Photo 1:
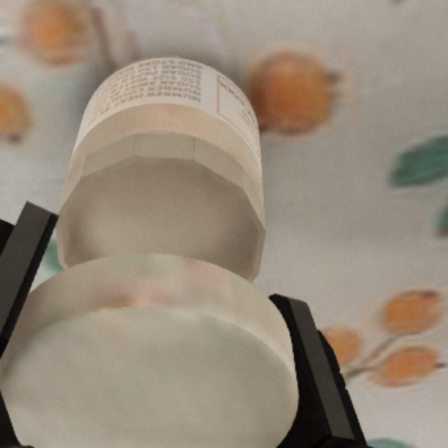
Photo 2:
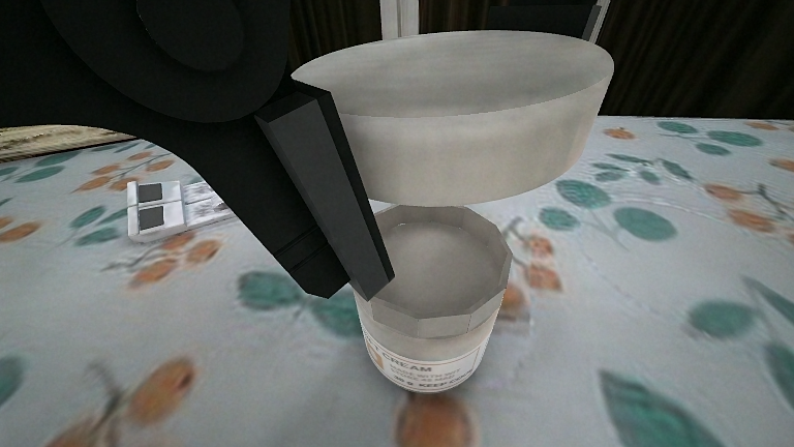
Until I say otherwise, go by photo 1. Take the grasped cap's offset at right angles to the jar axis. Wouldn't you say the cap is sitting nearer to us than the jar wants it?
Yes
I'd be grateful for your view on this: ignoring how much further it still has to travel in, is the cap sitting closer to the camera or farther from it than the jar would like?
closer
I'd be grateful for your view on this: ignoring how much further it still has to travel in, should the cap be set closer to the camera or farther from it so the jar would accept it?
farther
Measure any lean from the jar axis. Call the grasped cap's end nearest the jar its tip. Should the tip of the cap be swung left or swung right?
It should be swung right.
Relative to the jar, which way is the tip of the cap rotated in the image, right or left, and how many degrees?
Left, 4 degrees
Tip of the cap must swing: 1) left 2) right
2
